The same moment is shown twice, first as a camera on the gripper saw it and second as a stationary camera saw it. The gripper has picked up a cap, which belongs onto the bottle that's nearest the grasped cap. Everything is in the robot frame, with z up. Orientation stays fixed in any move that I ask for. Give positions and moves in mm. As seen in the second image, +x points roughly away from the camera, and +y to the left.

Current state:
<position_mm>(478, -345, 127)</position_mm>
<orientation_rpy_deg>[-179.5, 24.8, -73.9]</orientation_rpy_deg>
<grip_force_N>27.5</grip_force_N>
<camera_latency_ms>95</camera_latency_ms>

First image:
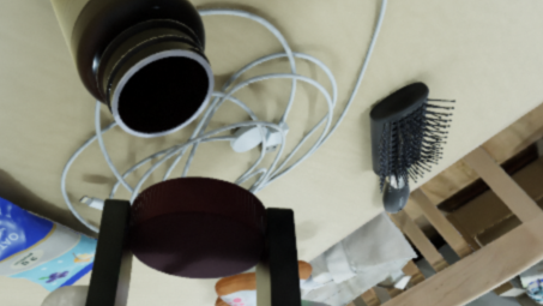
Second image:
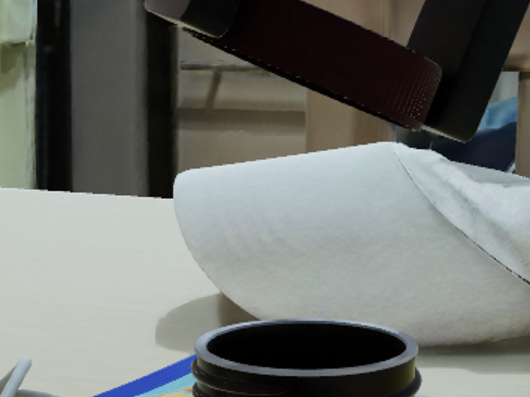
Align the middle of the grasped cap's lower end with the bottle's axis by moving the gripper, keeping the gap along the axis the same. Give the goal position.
(466, -345, 127)

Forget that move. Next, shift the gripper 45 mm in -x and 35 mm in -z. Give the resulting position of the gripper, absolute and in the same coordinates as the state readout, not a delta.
(433, -345, 92)
